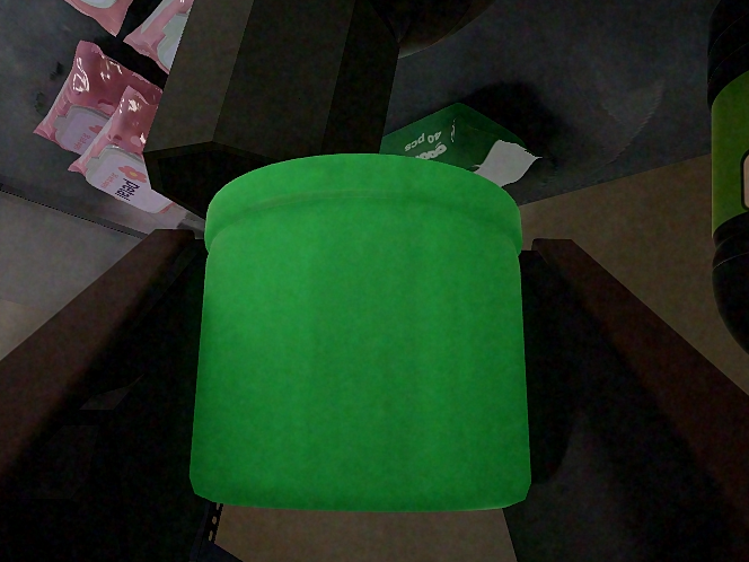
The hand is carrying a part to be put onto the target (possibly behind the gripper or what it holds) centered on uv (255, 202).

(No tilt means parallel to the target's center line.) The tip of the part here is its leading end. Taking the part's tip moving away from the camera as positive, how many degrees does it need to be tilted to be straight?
-3°
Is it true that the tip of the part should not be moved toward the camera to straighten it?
No
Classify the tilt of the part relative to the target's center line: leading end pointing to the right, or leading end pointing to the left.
left
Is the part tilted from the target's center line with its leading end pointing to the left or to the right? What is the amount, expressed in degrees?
9° left
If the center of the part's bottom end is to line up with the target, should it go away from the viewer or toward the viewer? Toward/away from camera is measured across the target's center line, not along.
away
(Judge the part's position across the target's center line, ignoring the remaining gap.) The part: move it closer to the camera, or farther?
Farther
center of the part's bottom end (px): (363,228)
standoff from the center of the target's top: 2.5 mm
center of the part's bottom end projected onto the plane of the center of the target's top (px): (367,205)
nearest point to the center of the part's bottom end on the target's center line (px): (250,223)
